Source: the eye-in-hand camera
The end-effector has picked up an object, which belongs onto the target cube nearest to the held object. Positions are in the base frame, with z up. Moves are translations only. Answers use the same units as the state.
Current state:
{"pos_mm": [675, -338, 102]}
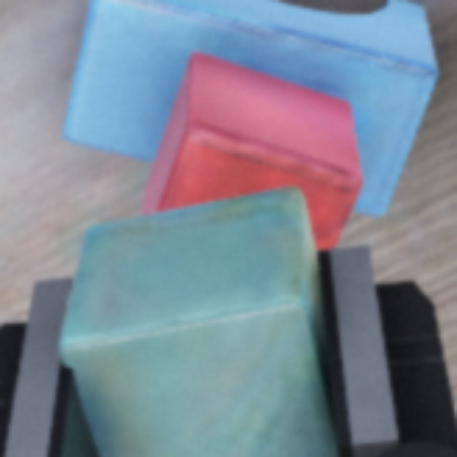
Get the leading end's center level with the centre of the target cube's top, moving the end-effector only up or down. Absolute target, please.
[675, -338, 76]
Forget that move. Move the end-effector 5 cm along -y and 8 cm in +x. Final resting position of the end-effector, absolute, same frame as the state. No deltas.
[755, -388, 102]
